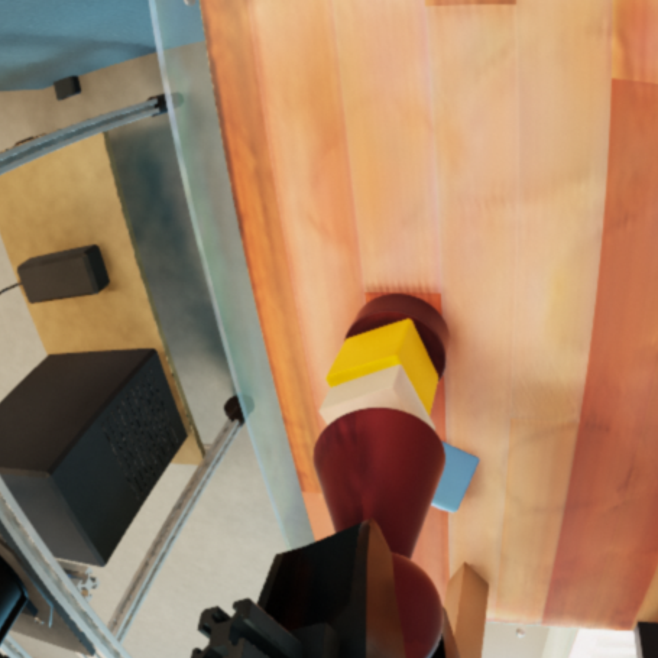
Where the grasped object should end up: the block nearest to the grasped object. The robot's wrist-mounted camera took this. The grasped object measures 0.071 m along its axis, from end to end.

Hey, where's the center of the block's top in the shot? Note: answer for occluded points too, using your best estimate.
(374, 432)
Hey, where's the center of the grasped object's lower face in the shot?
(379, 458)
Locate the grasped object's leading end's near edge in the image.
(396, 407)
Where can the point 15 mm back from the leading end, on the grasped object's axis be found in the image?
(378, 494)
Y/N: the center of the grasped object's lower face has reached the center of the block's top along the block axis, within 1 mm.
no
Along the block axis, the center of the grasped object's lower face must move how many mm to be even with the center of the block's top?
18.3 mm
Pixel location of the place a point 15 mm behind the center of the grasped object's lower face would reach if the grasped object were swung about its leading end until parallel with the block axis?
(368, 493)
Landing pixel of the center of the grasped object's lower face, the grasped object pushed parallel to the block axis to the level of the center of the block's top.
(391, 421)
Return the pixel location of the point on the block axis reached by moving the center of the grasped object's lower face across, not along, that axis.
(361, 469)
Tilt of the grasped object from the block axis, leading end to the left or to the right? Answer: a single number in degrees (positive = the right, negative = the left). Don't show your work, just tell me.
-11
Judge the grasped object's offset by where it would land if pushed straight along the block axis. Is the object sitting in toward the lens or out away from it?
in
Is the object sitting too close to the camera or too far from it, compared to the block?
Too close
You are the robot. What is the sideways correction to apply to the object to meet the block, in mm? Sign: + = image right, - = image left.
-4.0 mm
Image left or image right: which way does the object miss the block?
Image right
